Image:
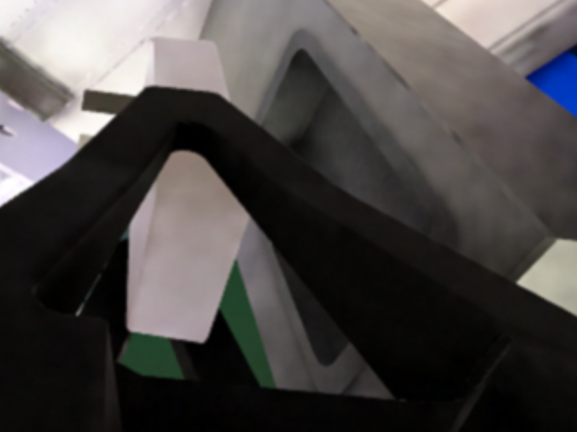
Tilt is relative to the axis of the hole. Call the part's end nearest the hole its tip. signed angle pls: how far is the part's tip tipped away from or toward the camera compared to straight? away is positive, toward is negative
-9°

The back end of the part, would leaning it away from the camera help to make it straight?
No

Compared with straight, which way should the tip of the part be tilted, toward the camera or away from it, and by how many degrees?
Away from the camera, 9°
